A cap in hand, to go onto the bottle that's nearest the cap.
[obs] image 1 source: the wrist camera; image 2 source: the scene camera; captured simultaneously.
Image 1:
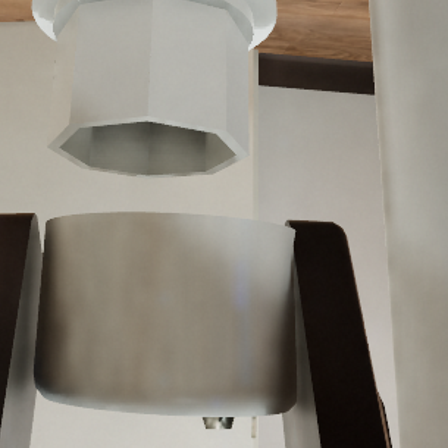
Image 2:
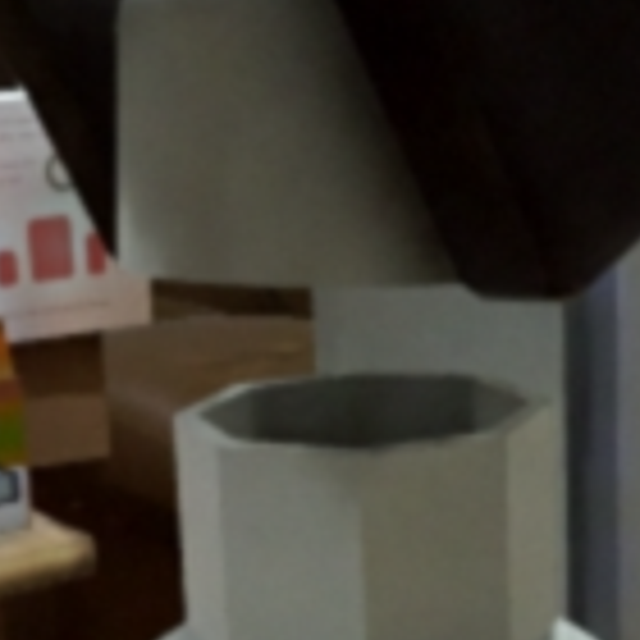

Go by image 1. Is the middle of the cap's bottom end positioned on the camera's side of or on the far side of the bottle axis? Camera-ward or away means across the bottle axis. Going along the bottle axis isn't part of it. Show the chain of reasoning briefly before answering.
Image 1: leading end at [170, 230], bottle at [148, 152]
Image 2: leading end at [340, 263], bottle at [358, 405]
Let g be the gap along the axis, d the offset away from image 1's camera, and s the offset to the right in image 1
s ≈ 3.2 mm
In image 1 it looks 9.2 mm out along the axis: 0.95 g + 0.3 d - 0.01 s = 9.2
In image 2 it looks -0.9 mm across the axis (right is positive): 0.71 d - 0.7 s = -0.9
Solving: g = 9.1 mm, d = 1.9 mm
So: far side
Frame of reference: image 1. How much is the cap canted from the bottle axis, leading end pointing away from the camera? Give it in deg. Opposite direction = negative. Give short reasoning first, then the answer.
If it were straight, the cap would be seen about 78° from end-on
It's seen about 83° from end-on
Its rear end leans 83 - 78 = 5° away from the camera, so its leading end points towards the camera
So: -5
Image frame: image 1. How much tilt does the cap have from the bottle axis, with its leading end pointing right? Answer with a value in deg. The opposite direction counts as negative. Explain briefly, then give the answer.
Leading end at [170, 230]
10 mm back along its center line: [168, 317]
If it were straight, that would be at [167, 317]
The difference has a component of 1.0 px right
At about 8.66 px/mm, that's 1.0 / 8.66 = 0.1 mm
Its rear end leans asin(0.1 / 10) = 1° that way, so its leading end points left
So: -1
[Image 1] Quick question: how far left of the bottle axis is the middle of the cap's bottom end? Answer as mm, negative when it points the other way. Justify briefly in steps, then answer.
Leading end at [170, 230], bottle at [148, 152]
Gap along the axis ≈ 9.1 mm
Pushed straight on, it lands at [173, 158]
Its miss has a component of 26.2 px right
Scale that way ≈ 8.09 px/mm
Offset = 26.2 / 8.09 = 3.2 mm
So: -3.2
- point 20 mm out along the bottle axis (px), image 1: [138, 322]
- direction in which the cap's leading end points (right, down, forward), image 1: [0.05, -0.95, 0.29]
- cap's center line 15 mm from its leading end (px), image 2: [344, 36]
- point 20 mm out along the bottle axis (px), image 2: [348, 103]
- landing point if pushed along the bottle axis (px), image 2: [345, 393]
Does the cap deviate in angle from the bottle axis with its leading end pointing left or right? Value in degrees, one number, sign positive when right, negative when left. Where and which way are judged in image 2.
-3
